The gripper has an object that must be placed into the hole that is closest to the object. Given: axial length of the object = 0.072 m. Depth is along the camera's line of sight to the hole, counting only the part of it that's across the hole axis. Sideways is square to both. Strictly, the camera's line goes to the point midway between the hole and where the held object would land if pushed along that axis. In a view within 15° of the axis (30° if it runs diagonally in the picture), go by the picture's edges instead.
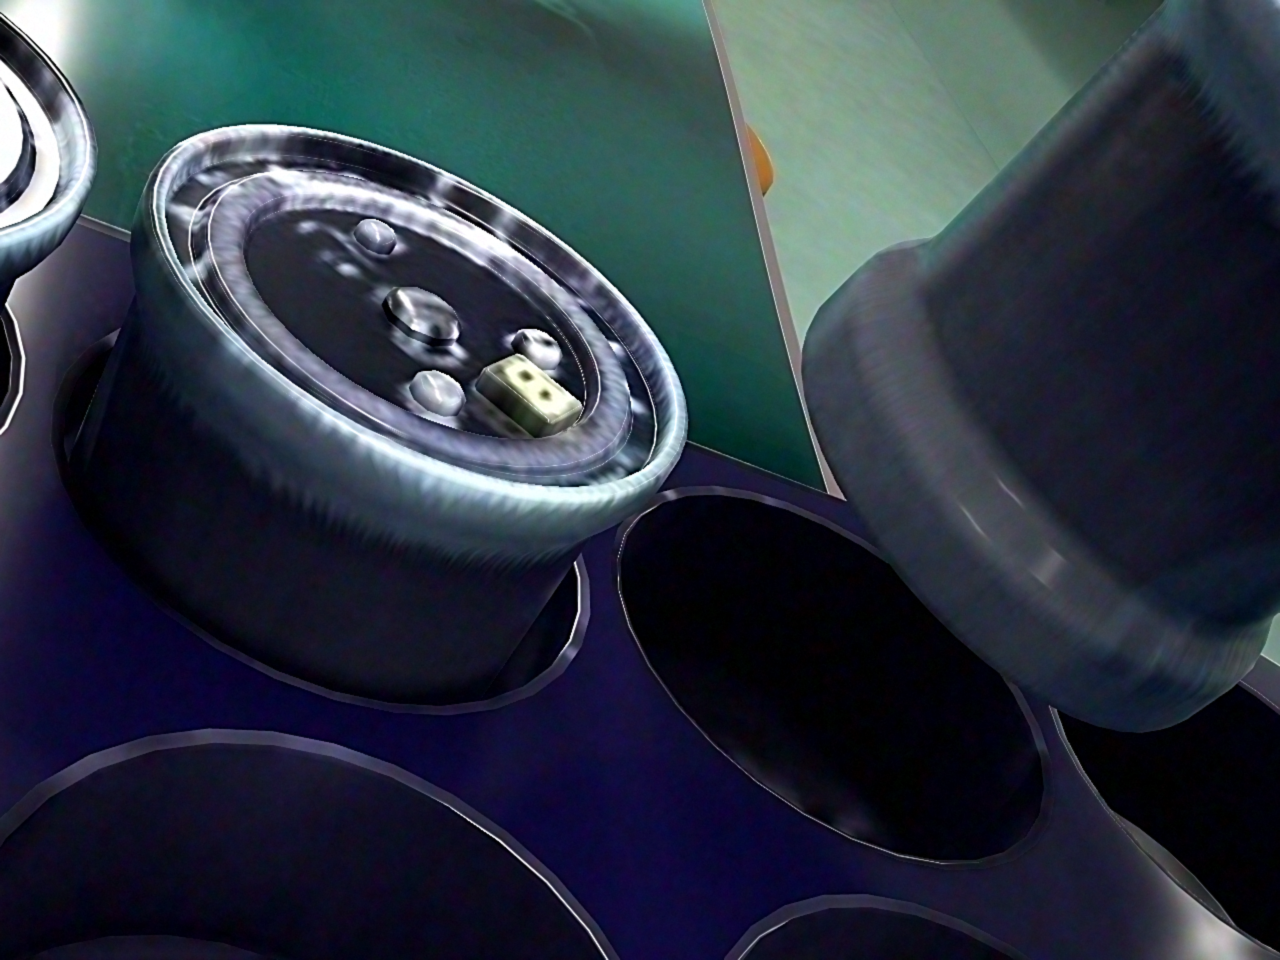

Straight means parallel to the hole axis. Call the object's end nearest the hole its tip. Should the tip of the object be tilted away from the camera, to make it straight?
No

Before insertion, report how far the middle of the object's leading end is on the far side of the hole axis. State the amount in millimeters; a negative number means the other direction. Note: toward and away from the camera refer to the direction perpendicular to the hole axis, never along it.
-12.2

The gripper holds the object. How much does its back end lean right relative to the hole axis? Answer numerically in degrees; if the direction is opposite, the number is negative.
11

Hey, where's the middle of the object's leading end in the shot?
(1006, 502)

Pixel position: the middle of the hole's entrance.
(835, 663)

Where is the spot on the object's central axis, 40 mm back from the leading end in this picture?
(1241, 306)

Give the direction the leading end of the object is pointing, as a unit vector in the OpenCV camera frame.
[-0.59, 0.59, 0.55]

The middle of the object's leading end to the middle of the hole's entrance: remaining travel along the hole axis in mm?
41.9 mm

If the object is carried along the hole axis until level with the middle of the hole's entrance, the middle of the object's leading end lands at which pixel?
(836, 719)
